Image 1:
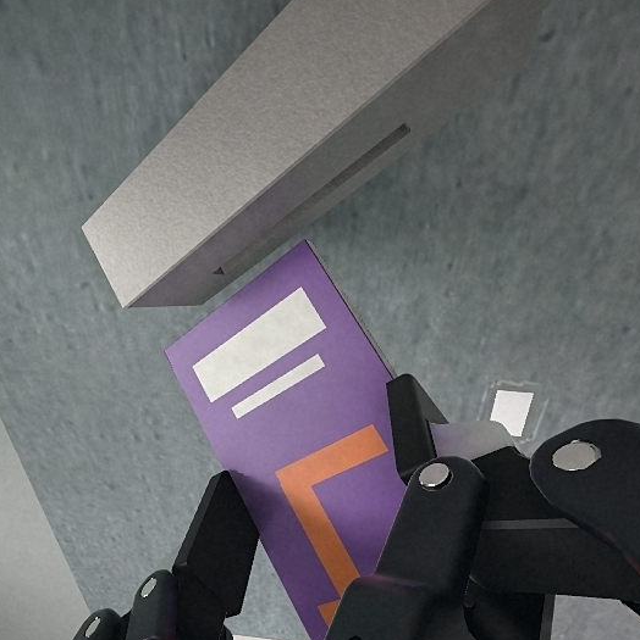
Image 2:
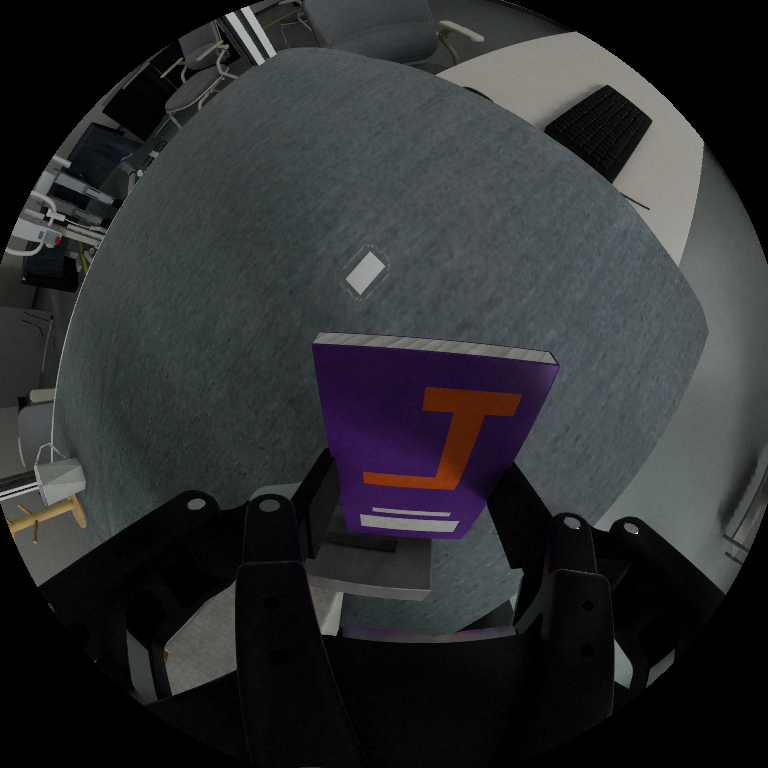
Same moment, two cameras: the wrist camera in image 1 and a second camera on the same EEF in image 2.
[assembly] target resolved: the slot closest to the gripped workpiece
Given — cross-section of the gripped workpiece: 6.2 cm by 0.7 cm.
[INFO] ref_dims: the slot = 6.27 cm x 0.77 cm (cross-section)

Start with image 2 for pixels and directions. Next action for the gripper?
Tilt the gripped workpiece's rear end 3° right and 4° farther from the camera, pivoting on its leading end. Move the gripped workpiece 35.0 mm left and 5.3 mm closer to the camera. Then slide it straight in.
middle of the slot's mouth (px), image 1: (301, 209)
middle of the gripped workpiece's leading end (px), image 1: (231, 301)
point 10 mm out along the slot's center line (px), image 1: (319, 240)
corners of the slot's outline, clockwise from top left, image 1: (211, 273), (407, 120), (411, 131), (223, 274)
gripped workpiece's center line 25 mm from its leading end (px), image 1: (268, 367)
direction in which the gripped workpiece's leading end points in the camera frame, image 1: [-0.47, -0.86, 0.21]
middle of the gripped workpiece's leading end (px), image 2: (406, 531)
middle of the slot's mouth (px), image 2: (340, 539)
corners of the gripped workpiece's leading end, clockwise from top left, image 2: (349, 519), (462, 527), (462, 539), (347, 531)
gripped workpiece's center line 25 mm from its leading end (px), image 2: (410, 512)
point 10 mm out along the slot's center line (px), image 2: (339, 532)
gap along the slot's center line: 7.7 mm
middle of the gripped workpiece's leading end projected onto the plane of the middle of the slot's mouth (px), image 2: (404, 537)
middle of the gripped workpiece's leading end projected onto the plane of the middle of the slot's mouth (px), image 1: (220, 281)
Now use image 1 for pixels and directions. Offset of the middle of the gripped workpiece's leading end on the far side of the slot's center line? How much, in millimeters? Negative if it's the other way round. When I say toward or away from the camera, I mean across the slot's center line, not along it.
17.1
